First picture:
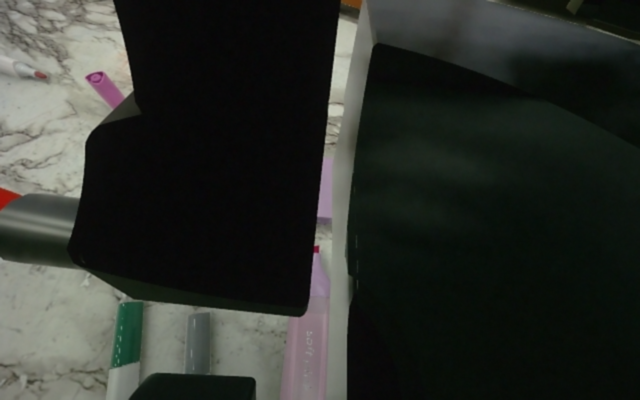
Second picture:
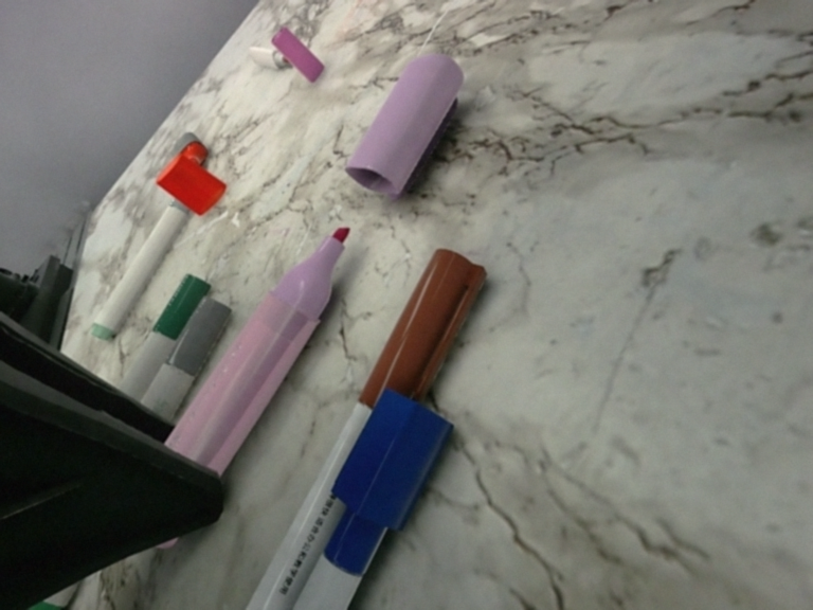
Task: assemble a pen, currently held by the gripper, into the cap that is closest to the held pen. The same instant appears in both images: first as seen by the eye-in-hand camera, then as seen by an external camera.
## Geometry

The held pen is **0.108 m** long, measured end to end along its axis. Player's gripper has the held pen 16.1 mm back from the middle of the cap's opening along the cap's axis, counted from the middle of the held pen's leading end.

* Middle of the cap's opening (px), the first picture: (324, 220)
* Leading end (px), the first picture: (316, 244)
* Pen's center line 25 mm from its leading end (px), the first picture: (313, 285)
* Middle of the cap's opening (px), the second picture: (371, 180)
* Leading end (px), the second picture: (346, 226)
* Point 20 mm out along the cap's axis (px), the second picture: (340, 234)
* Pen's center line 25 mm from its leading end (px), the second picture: (303, 291)
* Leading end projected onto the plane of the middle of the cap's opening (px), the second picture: (371, 185)
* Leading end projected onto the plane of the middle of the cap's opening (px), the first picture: (318, 220)
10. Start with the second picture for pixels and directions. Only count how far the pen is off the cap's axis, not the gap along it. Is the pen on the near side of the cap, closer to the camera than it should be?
No
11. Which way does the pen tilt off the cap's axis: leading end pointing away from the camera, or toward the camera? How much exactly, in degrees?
1° away
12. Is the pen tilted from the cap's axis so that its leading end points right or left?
Right
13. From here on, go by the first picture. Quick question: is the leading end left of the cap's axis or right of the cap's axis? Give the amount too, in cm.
0.41 cm left
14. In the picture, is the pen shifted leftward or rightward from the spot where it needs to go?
It's shifted leftward.
